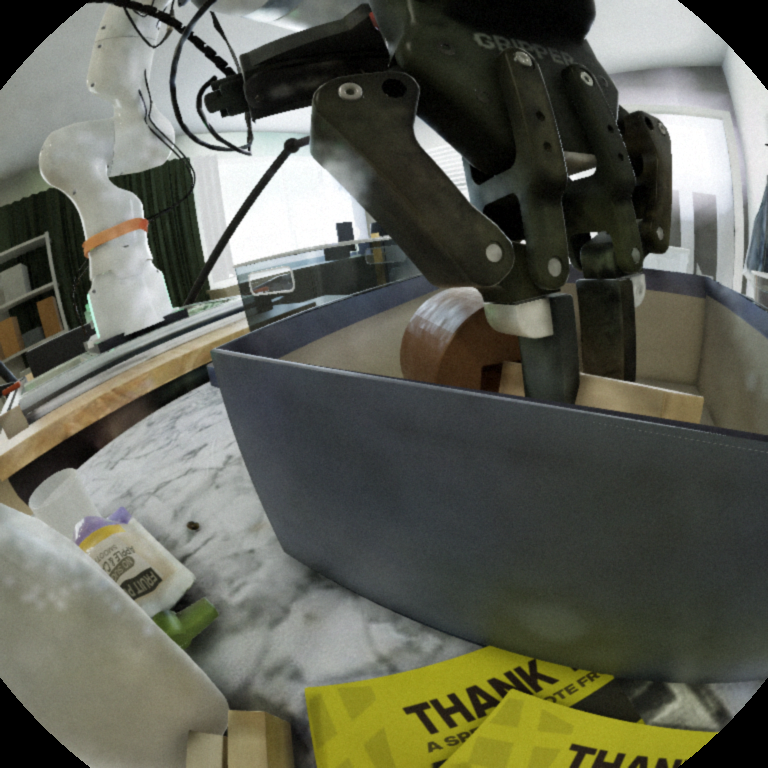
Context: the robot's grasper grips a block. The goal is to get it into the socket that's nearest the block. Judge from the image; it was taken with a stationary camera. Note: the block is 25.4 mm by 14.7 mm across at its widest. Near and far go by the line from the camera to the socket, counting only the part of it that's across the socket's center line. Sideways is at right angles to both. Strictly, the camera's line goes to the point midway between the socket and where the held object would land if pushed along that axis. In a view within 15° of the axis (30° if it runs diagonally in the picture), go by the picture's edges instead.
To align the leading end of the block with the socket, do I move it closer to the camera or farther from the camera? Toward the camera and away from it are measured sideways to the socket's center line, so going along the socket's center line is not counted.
closer

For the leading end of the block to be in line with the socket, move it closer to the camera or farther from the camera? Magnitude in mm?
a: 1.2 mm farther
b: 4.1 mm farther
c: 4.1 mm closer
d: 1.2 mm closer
c

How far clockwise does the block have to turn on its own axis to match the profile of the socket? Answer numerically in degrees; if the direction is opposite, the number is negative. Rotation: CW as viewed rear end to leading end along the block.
-13

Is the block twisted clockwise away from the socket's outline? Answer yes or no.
Yes

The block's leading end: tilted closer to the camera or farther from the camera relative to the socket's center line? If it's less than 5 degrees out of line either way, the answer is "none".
farther

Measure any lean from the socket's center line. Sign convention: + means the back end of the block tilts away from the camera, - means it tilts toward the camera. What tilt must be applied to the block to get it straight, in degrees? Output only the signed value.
+10

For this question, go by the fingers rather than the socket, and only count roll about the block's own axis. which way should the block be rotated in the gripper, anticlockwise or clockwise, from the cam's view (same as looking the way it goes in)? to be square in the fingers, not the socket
anticlockwise

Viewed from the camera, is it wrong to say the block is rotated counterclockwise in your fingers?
Yes

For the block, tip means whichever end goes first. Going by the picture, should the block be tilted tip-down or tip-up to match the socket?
tip-up
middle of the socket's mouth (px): [506, 379]
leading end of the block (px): [524, 381]
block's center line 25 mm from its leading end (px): [562, 390]
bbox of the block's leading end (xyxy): [497, 360, 549, 399]
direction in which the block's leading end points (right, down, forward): [-0.19, -0.15, 0.97]
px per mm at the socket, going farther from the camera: 1.7
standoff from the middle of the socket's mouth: 5.8 mm
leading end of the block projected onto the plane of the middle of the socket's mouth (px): [516, 376]
